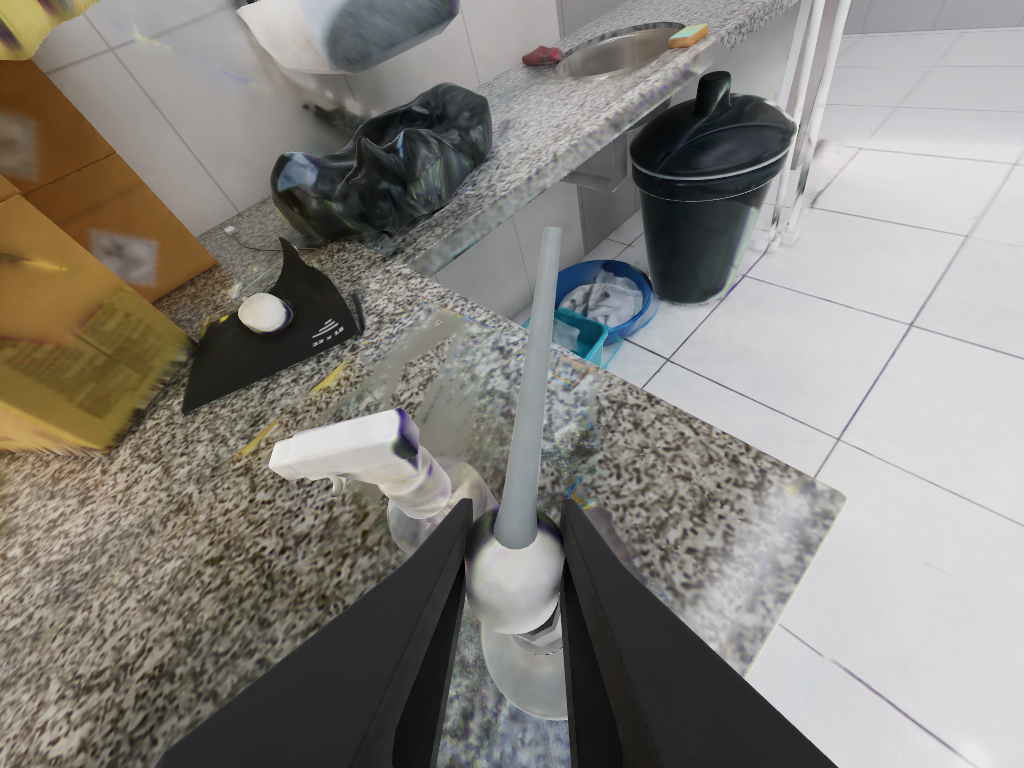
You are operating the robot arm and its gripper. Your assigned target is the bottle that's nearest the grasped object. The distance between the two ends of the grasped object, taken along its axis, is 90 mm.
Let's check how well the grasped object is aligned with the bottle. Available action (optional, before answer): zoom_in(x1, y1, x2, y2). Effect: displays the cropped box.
zoom_in(330, 420, 640, 730)
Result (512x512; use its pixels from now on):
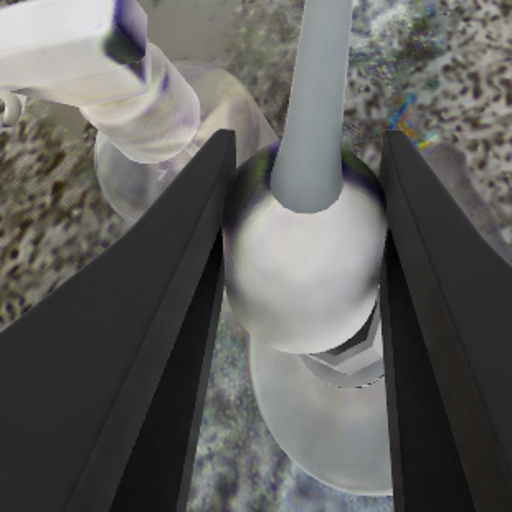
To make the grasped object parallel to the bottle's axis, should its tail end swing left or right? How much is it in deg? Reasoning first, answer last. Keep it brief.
Leading end at [301, 274]
50 mm back along its center line: [314, 41]
If it were straight, that would be at [196, 162]
The difference has a component of 102.7 px right
At about 8.32 px/mm, that's 102.7 / 8.32 = 12.3 mm
Its tail end leans asin(12.3 / 50) = 14° that way, so its leading end points left
Answer: 14 deg left
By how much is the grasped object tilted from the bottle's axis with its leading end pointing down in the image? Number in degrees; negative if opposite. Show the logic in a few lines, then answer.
Leading end at [301, 274]
50 mm back along its center line: [314, 41]
If it were straight, that would be at [196, 162]
The difference has a component of 125.1 px up in the image
At about 7.92 px/mm, that's 125.1 / 7.92 = 15.8 mm
Its tail end leans asin(15.8 / 50) = 18° that way, so its leading end points down in the image
Answer: 18
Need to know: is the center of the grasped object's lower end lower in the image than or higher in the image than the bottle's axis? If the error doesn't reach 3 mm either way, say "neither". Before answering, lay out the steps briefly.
Leading end at [301, 274], bottle at [333, 304]
Gap along the axis ≈ 26.0 mm
Pushed straight on, it lands at [332, 306]
Its miss has a component of 2.0 px down in the image
Scale that way ≈ 5.77 px/mm
Offset = 2.0 / 5.77 = 0.3 mm
Answer: neither
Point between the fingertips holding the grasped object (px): [307, 159]
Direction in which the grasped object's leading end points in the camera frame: [-0.03, 0.85, 0.53]
